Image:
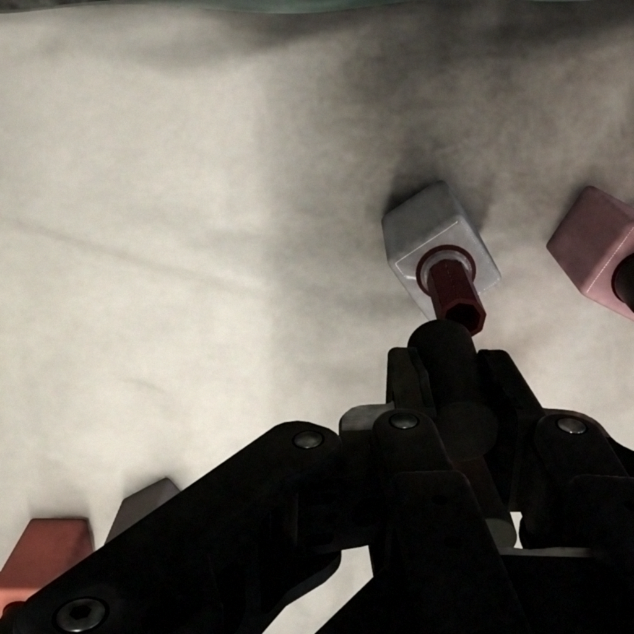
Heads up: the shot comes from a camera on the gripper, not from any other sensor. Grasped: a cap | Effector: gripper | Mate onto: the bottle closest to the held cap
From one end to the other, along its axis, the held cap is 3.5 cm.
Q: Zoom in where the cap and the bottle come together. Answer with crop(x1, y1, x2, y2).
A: crop(330, 240, 570, 480)
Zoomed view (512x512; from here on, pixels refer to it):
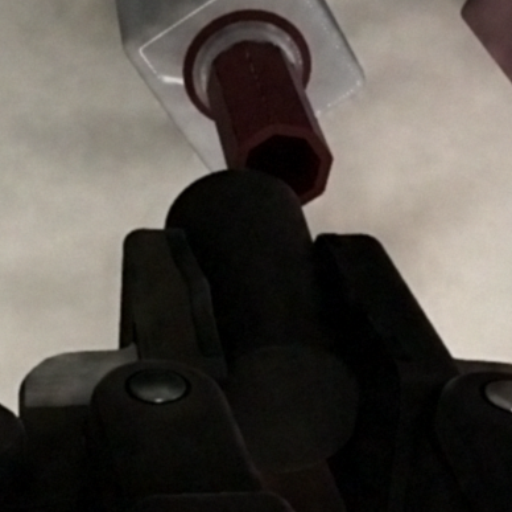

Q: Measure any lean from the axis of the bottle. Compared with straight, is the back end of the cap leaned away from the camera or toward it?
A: Away from the camera

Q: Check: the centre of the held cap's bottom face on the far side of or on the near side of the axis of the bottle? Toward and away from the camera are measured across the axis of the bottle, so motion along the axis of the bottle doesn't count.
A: far side

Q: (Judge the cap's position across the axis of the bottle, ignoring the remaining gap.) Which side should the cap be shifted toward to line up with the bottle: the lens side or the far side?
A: the lens side
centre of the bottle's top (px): (281, 168)
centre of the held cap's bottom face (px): (233, 227)
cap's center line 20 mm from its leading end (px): (258, 325)
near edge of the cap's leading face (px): (215, 170)
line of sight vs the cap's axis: 33°
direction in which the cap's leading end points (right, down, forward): [0.02, -0.50, 0.87]
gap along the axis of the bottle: 7 mm
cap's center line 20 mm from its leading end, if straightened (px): (256, 314)
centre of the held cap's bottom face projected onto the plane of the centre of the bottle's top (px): (226, 200)
